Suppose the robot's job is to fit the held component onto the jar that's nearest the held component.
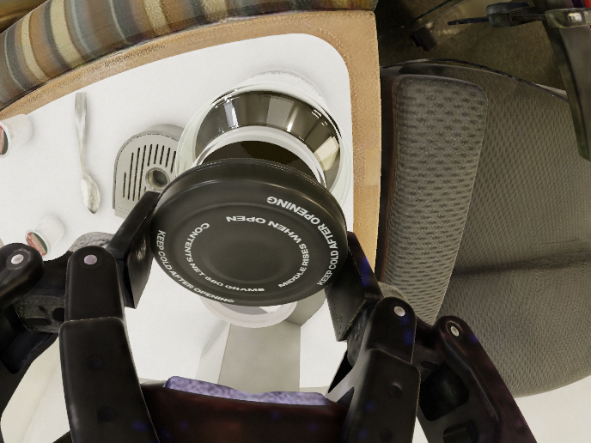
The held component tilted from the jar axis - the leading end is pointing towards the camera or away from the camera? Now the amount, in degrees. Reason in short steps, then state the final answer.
Leading end at (248, 238)
10 mm back along its center line: (246, 261)
If it were straight, that would be at (244, 256)
The difference has a component of 5.5 px away from the camera
At about 2.36 px/mm, that's 5.5 / 2.36 = 2.3 mm
Its rear end leans asin(2.3 / 10) = 13° that way, so its leading end points towards the camera
=> towards, 13°
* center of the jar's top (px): (253, 207)
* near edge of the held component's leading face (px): (271, 159)
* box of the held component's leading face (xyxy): [154, 157, 346, 288]
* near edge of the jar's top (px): (271, 136)
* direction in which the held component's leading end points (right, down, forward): [0.03, -0.75, 0.66]
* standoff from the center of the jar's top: 21.5 mm
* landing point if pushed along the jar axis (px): (255, 208)
